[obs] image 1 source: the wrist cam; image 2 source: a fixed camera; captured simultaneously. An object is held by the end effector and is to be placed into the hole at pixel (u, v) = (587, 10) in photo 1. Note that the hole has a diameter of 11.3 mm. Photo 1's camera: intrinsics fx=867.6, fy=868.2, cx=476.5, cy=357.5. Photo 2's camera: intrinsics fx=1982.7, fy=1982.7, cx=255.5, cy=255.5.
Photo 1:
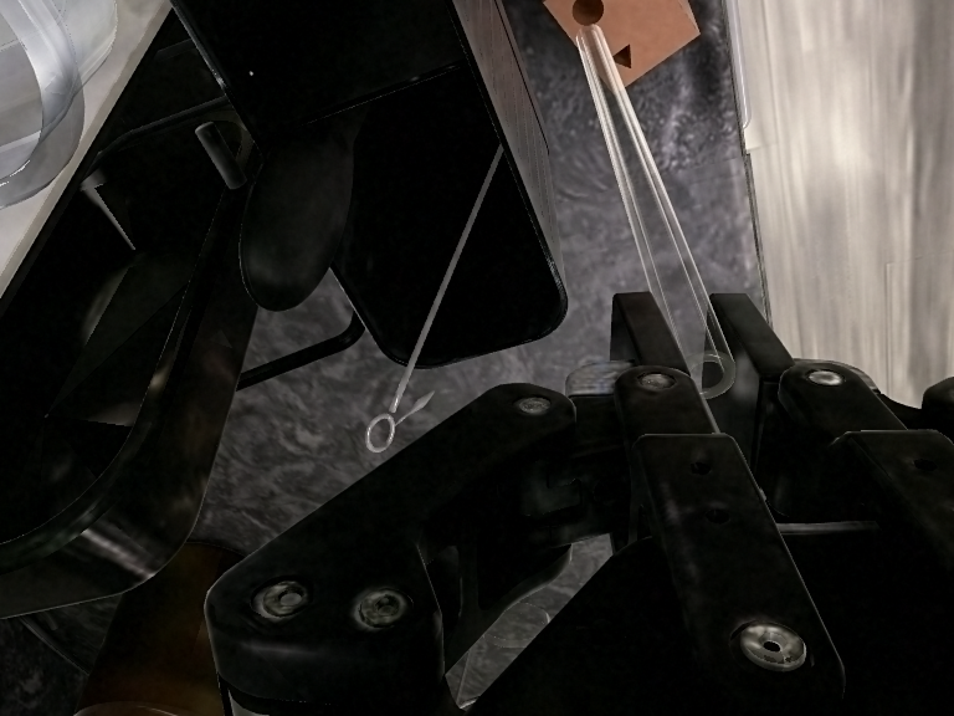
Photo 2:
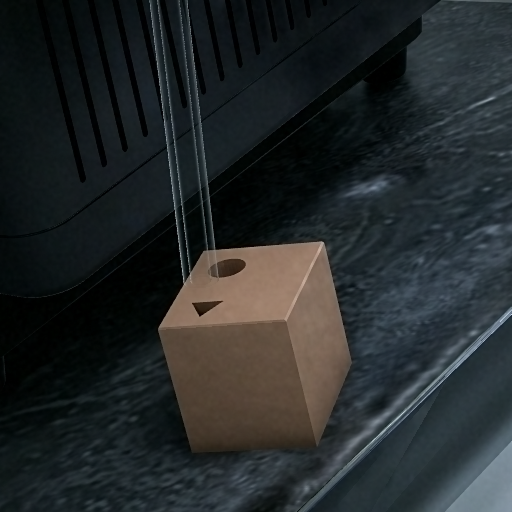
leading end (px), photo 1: [589, 38]
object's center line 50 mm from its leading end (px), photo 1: [604, 81]
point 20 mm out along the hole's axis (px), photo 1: [591, 32]
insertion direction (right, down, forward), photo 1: [0.04, -0.68, 0.73]
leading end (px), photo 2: [201, 281]
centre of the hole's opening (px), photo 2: [226, 268]
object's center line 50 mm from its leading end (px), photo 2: [181, 116]
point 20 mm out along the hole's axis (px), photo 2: [211, 206]
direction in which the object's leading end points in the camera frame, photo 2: [0.10, 0.92, 0.39]
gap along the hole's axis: 0.8 mm
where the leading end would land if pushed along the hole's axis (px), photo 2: [201, 283]
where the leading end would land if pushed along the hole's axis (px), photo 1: [589, 37]
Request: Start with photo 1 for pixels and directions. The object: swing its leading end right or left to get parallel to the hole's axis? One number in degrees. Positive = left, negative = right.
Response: -3
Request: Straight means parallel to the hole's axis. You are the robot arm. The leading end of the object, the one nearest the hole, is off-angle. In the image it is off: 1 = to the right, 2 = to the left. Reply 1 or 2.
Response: 2
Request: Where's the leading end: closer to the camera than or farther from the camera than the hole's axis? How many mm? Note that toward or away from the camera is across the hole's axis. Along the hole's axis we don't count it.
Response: farther, 10.0 mm
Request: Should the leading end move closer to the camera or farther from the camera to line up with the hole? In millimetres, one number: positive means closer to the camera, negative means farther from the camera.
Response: 10.0
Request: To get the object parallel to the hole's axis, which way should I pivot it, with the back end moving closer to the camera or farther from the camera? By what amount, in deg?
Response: farther, 7°
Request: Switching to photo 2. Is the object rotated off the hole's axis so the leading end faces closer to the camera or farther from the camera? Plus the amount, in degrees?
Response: closer, 2°
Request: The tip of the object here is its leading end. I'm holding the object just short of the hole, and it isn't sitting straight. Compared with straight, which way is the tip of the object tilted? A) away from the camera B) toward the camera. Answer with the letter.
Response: B
